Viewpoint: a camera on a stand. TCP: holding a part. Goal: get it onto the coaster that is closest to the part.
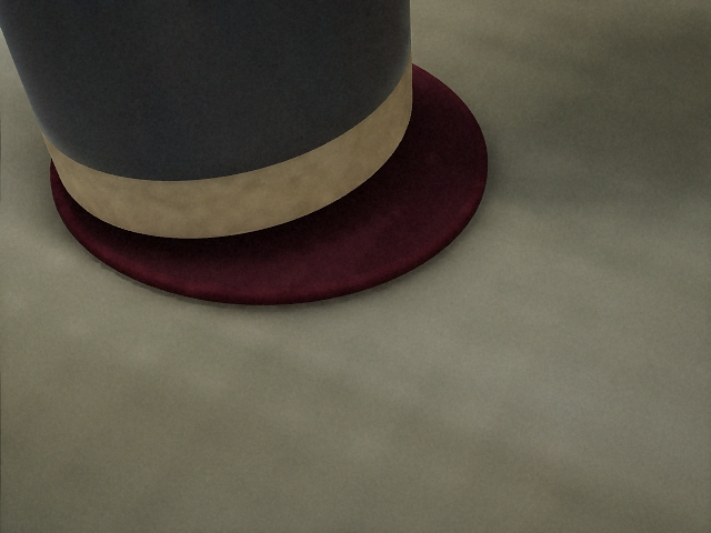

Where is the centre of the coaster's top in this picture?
[271, 150]

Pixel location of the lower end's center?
[235, 126]

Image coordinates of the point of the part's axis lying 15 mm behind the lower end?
[221, 65]

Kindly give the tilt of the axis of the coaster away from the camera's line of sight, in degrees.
54

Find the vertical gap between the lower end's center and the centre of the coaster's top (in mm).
5.4

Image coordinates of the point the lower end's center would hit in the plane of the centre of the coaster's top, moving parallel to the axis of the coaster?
[236, 147]

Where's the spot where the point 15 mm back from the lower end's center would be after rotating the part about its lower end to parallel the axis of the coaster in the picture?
[231, 65]

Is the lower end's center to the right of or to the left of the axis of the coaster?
Left

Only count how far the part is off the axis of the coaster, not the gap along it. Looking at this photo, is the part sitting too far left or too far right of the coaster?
It's sitting too far left.

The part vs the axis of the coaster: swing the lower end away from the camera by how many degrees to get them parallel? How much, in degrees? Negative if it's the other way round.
+1

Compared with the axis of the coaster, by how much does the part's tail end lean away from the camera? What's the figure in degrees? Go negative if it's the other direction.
+1

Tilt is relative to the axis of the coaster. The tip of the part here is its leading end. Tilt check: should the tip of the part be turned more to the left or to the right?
left

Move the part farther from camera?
No
